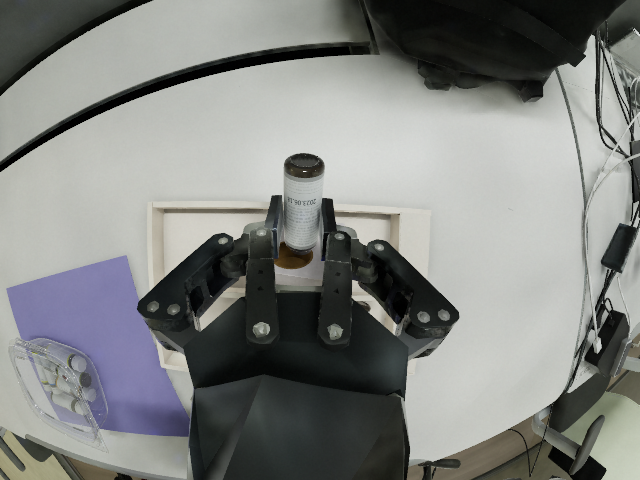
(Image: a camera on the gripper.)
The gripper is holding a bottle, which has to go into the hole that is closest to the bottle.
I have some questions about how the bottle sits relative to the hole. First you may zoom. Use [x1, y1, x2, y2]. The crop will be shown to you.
[220, 90, 430, 300]
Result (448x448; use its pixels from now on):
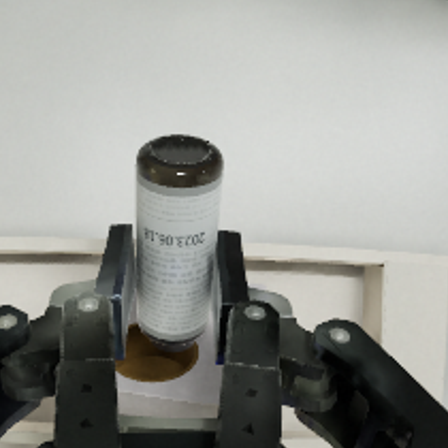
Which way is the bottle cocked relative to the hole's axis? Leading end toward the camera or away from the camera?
Away
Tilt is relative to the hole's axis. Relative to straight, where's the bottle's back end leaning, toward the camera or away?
It's leaning toward the camera.
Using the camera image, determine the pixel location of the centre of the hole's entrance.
(152, 350)
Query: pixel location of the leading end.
(172, 334)
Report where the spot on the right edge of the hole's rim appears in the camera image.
(194, 350)
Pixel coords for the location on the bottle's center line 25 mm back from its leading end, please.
(174, 277)
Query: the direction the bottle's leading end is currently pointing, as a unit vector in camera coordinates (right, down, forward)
[-0.07, 0.72, 0.69]
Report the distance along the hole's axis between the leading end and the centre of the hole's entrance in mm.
7 mm
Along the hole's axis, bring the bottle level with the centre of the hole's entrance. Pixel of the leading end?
(172, 350)
